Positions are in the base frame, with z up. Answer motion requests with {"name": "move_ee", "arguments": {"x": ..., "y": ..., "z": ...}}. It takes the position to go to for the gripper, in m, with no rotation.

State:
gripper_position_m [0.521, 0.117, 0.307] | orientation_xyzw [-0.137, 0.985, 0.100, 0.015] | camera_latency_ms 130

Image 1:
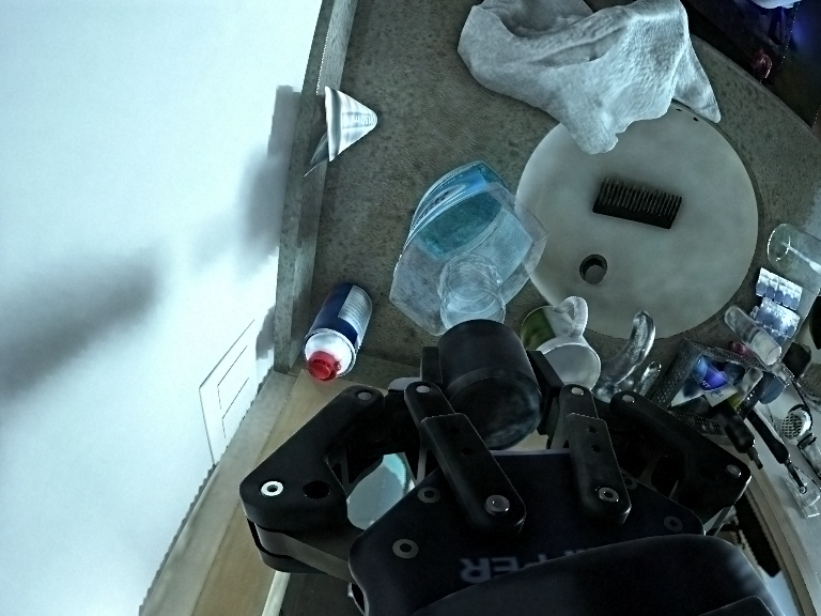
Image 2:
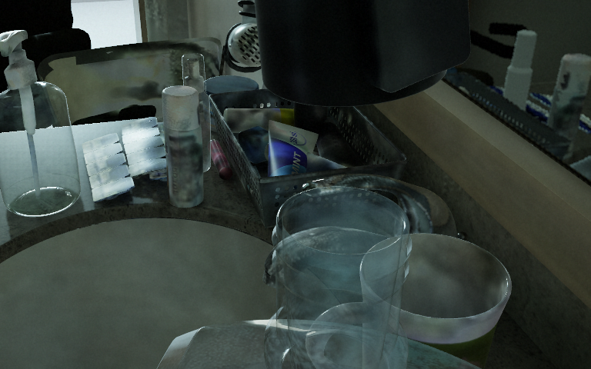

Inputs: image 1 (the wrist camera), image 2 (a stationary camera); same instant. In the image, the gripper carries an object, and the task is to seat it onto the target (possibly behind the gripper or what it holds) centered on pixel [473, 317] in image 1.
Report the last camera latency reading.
130 ms
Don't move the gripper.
{"name": "move_ee", "arguments": {"x": 0.521, "y": 0.117, "z": 0.307}}
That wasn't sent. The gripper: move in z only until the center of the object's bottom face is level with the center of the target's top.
{"name": "move_ee", "arguments": {"x": 0.521, "y": 0.117, "z": 0.268}}
